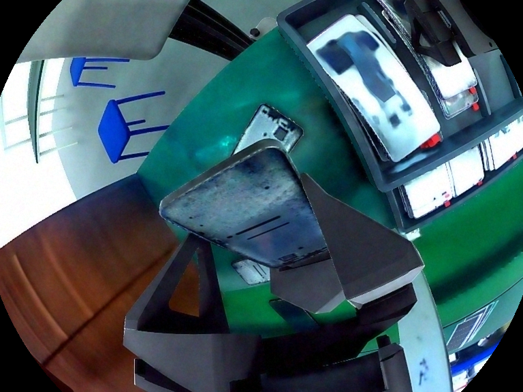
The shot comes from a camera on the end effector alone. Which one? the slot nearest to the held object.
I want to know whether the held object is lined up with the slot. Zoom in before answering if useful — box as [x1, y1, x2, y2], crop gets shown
[110, 100, 390, 380]
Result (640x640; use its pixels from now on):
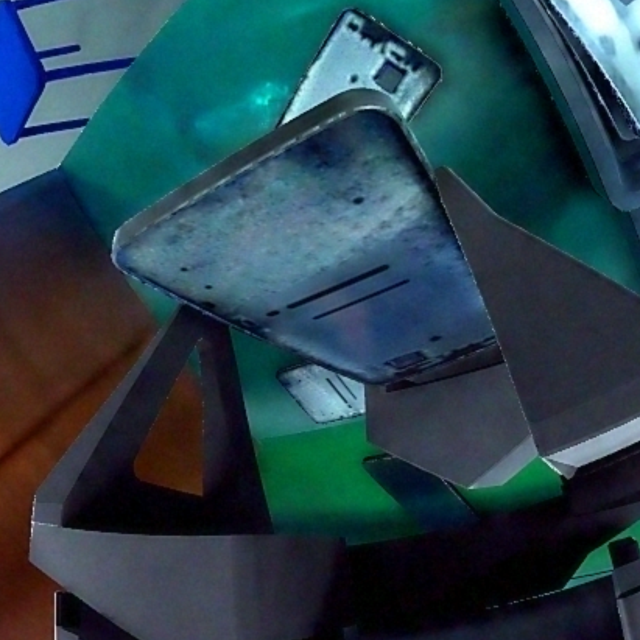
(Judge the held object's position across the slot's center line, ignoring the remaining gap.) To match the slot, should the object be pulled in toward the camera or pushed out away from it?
Pulled in
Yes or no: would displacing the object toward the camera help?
Yes
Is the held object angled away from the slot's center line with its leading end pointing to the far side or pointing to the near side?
far side
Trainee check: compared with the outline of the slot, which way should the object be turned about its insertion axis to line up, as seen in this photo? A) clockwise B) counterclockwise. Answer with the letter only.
A
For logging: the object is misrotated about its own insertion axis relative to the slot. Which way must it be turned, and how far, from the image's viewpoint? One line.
clockwise 8 degrees
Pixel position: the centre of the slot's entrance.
[452, 365]
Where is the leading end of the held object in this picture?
[443, 358]
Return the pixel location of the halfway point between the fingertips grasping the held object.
[313, 248]
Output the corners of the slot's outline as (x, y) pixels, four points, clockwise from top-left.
[384, 371], [526, 330], [531, 354], [385, 393]
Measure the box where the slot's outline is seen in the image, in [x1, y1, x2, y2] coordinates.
[384, 330, 531, 393]
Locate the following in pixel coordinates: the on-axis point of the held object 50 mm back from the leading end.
[408, 332]
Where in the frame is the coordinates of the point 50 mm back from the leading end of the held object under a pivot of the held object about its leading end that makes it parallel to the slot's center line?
[390, 331]
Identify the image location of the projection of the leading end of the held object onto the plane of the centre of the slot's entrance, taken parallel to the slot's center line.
[449, 362]
